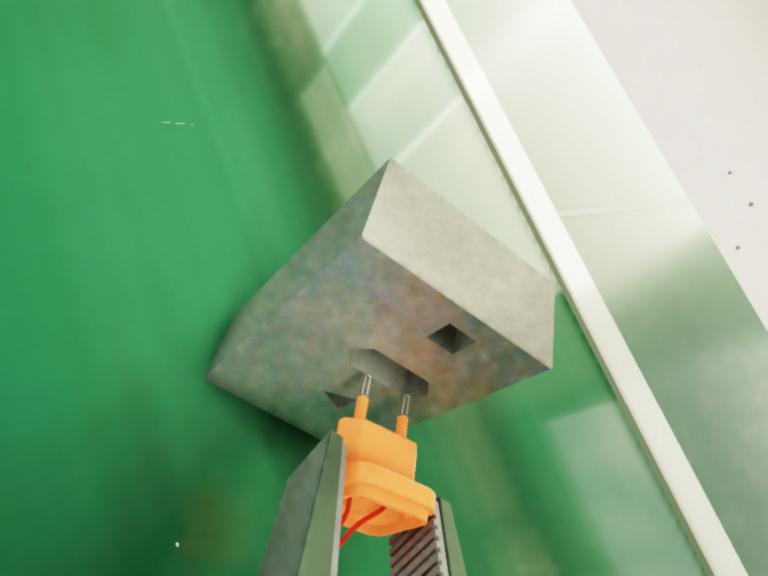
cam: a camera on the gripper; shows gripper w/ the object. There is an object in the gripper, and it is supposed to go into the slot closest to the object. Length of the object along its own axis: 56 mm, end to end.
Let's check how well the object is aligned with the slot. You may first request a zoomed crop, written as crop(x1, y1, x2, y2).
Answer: crop(220, 226, 570, 576)
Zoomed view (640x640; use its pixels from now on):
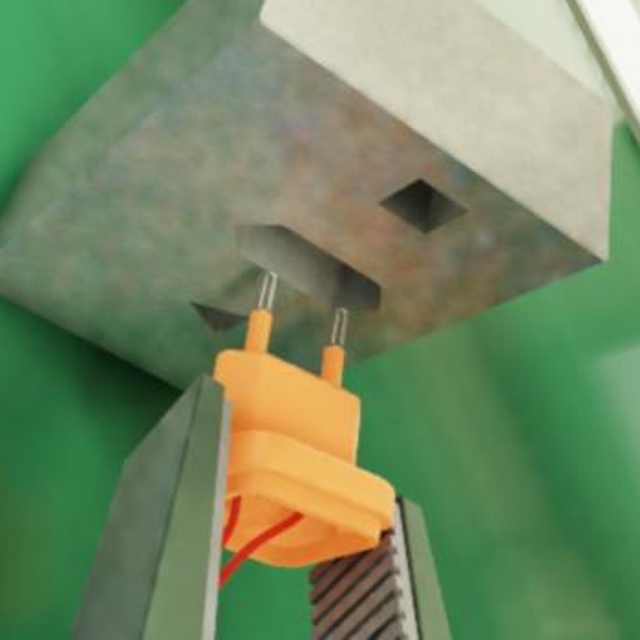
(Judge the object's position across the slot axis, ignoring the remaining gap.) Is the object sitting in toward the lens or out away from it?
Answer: out
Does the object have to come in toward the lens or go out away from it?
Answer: in
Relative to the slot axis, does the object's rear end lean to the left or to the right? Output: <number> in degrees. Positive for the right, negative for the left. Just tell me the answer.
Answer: 5
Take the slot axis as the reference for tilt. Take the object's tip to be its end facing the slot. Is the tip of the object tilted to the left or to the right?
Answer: The tip is tilted to the left.
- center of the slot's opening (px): (309, 269)
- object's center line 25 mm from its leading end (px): (286, 413)
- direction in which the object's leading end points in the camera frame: [0.13, -0.75, 0.64]
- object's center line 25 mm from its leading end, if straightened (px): (274, 410)
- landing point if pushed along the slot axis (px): (306, 286)
